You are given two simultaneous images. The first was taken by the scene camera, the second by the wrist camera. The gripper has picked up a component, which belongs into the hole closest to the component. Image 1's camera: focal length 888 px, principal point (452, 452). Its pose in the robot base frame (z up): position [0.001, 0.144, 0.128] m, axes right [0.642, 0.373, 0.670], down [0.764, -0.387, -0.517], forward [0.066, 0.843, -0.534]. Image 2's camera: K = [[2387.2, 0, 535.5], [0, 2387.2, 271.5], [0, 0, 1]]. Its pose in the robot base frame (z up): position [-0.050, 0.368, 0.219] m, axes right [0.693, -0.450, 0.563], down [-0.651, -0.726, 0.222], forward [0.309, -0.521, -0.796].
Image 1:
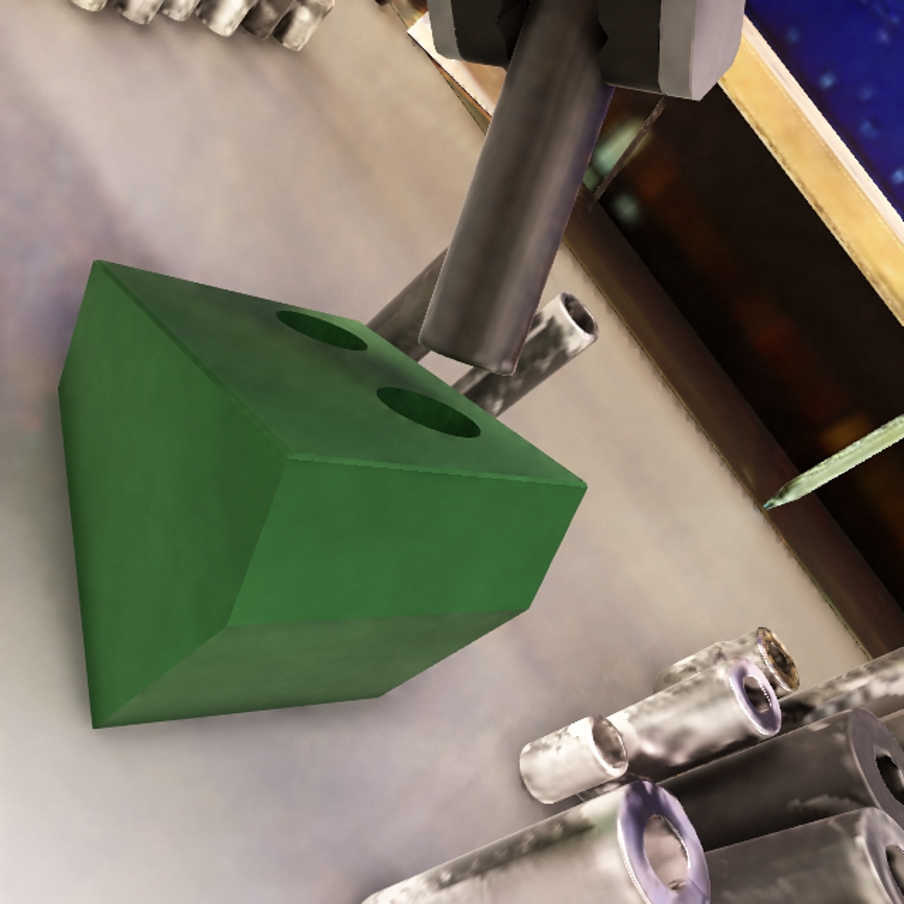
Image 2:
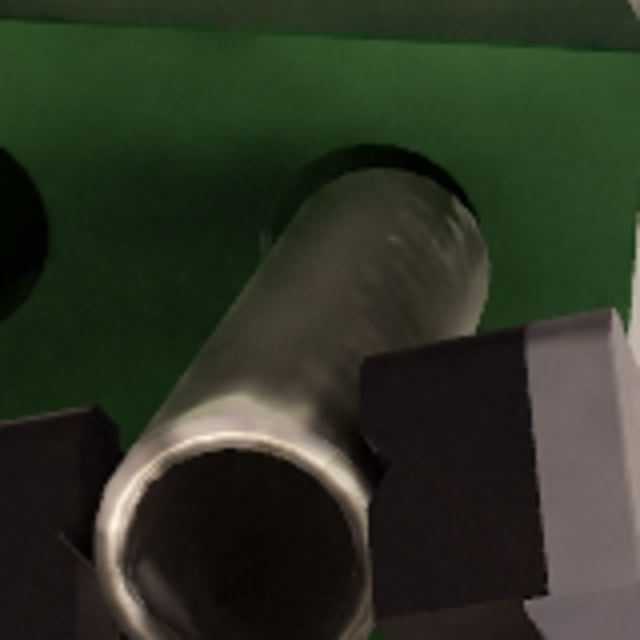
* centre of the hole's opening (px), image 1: (429, 411)
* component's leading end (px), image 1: (464, 360)
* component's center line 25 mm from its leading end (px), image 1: (515, 212)
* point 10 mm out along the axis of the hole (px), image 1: (451, 357)
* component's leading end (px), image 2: (386, 267)
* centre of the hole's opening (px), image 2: (372, 251)
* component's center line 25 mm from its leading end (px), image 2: (341, 359)
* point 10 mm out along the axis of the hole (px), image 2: (371, 289)
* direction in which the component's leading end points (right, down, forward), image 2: [0.07, -0.26, 0.96]
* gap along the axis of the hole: 10.2 mm
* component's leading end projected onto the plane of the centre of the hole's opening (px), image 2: (386, 230)
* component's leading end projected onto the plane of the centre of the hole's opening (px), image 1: (441, 415)

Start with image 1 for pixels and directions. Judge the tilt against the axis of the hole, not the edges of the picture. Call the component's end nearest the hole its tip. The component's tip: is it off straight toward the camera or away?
Toward, by 7°.

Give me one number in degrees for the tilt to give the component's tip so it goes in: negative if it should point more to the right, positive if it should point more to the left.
+4°

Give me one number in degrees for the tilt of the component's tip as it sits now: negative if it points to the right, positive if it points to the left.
-4°

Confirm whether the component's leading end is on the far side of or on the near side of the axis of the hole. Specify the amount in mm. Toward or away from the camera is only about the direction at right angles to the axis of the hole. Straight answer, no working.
0.6 mm to the far side

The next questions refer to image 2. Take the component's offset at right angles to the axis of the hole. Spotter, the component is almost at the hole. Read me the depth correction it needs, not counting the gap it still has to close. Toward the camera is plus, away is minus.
-1.9 mm

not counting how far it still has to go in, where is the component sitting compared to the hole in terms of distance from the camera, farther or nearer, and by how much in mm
nearer, 1.9 mm

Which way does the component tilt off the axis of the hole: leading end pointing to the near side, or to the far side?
far side
